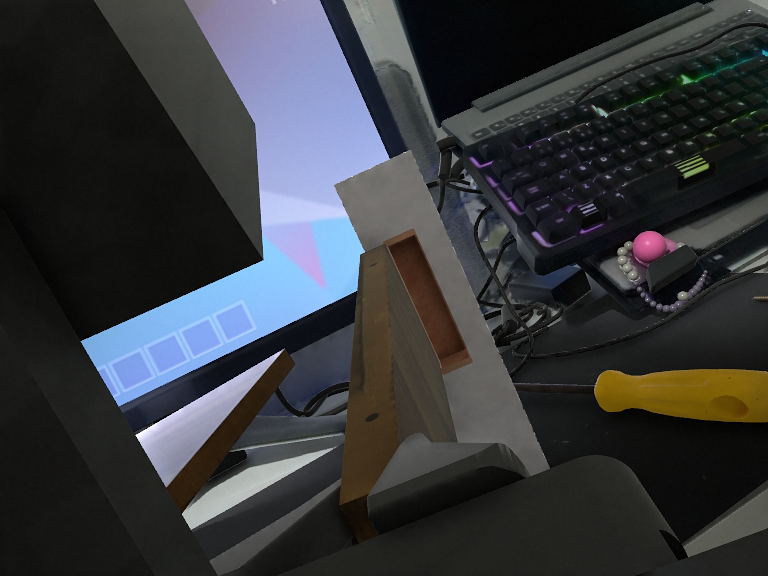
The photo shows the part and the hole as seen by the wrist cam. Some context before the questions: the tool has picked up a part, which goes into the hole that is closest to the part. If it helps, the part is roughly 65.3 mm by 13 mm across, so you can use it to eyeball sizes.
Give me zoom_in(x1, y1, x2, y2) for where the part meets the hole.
zoom_in(240, 190, 560, 510)
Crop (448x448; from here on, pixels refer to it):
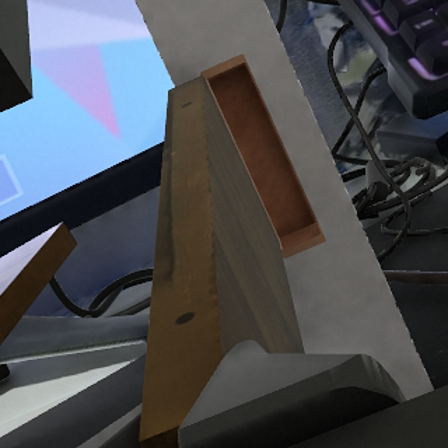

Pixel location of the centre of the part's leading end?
[224, 167]

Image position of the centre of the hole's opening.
[263, 158]

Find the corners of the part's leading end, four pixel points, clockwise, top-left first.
[167, 90], [203, 74], [279, 241], [245, 255]

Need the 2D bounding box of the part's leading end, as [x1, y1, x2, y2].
[167, 74, 279, 255]

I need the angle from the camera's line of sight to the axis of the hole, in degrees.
12

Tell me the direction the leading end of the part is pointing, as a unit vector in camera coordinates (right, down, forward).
[-0.01, -0.28, 0.96]

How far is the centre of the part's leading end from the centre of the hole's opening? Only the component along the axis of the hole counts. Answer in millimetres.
Hard to tell from nearly end-on: probably 0 to 24 mm. A side view would settle it.

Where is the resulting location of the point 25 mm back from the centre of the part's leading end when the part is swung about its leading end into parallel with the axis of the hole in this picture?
[226, 184]

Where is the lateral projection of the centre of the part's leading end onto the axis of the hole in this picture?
[265, 163]

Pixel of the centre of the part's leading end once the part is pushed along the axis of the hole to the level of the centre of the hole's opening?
[224, 161]

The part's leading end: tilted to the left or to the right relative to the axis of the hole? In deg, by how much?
1° left

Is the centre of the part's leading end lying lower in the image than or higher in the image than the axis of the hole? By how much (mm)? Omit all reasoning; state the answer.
1 mm lower

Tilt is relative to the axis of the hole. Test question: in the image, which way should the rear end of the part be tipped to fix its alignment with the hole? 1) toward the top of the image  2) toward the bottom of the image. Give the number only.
1
